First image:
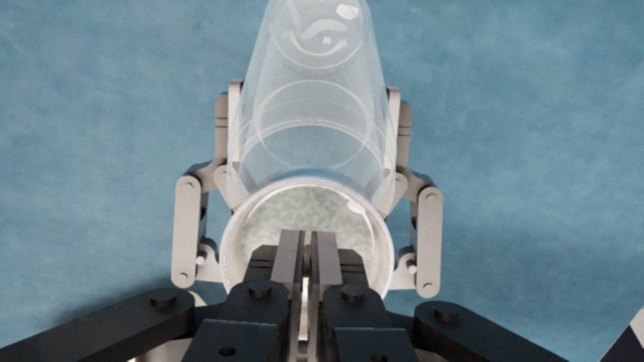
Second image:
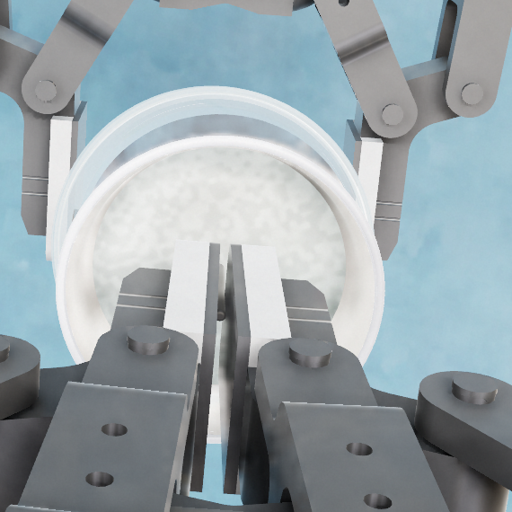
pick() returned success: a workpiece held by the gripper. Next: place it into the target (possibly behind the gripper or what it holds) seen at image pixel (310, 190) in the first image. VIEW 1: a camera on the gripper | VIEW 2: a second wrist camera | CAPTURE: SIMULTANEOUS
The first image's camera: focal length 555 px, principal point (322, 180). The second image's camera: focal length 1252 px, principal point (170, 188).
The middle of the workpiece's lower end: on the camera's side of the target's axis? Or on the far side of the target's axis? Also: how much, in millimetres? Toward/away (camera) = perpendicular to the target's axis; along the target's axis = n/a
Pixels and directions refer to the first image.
camera's side, 0.2 mm
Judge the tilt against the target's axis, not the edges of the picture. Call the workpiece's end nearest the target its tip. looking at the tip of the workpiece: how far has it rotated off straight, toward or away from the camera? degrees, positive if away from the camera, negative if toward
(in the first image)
+19.3°
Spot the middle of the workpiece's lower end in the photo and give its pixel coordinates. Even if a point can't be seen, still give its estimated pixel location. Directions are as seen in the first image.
(308, 235)
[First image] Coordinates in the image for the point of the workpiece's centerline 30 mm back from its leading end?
(306, 275)
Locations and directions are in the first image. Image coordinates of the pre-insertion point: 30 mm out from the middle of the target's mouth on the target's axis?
(308, 245)
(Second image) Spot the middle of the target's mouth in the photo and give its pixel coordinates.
(214, 247)
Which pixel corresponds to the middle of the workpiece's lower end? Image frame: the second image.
(218, 249)
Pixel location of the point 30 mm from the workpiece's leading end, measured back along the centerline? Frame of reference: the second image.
(220, 316)
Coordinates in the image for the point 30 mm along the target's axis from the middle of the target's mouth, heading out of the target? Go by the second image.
(218, 247)
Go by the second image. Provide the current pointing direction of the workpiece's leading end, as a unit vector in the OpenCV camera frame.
[0.03, -0.29, 0.96]
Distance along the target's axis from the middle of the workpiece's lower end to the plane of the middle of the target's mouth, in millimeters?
25.2 mm
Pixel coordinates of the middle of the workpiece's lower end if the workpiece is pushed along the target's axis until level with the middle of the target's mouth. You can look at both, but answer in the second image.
(214, 249)
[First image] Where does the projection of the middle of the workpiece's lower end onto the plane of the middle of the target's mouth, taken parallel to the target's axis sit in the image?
(310, 190)
